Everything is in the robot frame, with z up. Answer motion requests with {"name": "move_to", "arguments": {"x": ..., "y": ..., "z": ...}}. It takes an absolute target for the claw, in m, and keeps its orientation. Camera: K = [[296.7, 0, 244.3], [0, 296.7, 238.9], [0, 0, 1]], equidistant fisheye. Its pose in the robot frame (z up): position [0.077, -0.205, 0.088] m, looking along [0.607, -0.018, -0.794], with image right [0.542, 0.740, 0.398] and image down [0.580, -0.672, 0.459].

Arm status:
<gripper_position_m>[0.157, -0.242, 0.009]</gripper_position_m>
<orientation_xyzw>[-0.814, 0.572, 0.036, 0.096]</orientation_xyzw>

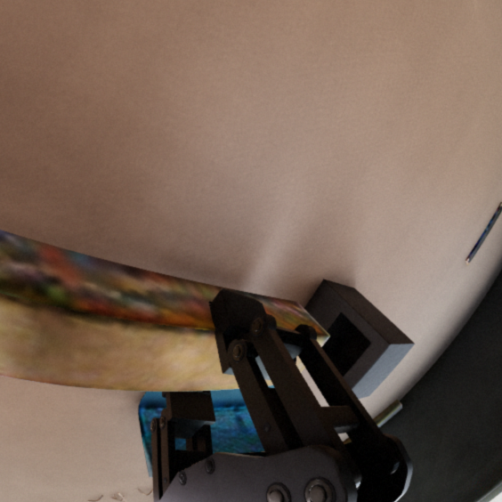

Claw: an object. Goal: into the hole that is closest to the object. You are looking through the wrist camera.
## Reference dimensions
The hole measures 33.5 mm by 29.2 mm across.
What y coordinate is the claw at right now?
-0.242
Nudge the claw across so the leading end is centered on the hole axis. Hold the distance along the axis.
{"name": "move_to", "arguments": {"x": 0.157, "y": -0.242, "z": 0.012}}
